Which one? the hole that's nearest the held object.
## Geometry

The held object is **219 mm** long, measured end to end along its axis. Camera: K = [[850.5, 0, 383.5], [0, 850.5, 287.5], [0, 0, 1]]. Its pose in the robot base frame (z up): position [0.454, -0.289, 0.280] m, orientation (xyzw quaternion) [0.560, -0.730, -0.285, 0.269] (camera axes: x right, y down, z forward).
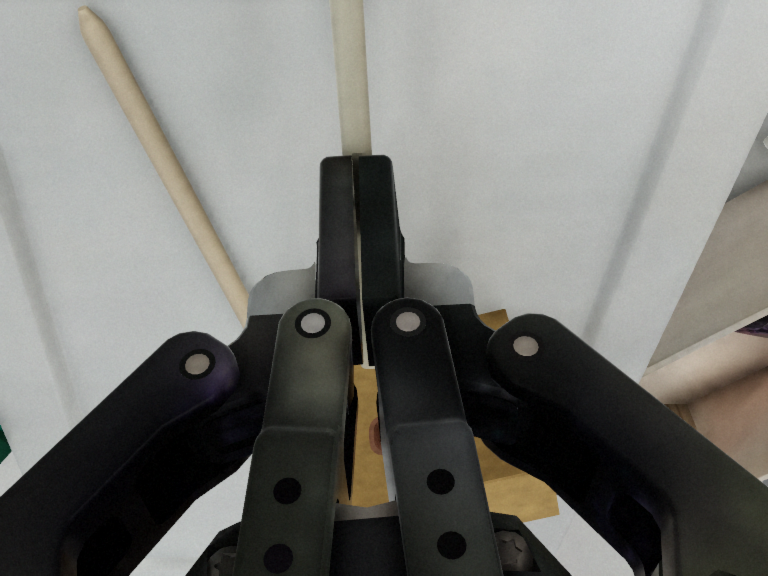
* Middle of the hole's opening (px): (392, 432)
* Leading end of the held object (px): (371, 360)
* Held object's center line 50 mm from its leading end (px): (361, 211)
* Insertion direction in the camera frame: [0.23, 0.66, 0.71]
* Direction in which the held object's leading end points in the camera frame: [0.03, 0.70, 0.72]
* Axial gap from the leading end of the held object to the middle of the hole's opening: 22.3 mm
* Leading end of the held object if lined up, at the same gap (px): (372, 384)
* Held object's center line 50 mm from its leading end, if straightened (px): (316, 219)
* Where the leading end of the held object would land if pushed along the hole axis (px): (391, 409)
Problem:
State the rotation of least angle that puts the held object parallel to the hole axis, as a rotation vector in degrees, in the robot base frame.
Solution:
[0, 0, 11]
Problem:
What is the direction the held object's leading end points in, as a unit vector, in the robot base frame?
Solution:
[-0.98, 0.19, 0.00]
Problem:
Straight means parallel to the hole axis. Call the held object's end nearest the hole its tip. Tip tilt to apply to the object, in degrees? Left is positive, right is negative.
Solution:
-11°
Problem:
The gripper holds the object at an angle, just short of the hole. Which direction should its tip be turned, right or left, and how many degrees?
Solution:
Right, 11 degrees
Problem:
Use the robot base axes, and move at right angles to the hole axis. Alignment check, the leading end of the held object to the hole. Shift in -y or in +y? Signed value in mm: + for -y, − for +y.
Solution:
-0.2
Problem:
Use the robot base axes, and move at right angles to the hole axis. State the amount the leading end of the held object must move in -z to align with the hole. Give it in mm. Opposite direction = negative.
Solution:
-7.7
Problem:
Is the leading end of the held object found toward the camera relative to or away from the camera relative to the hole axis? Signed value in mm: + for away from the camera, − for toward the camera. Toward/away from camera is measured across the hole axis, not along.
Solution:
7.5
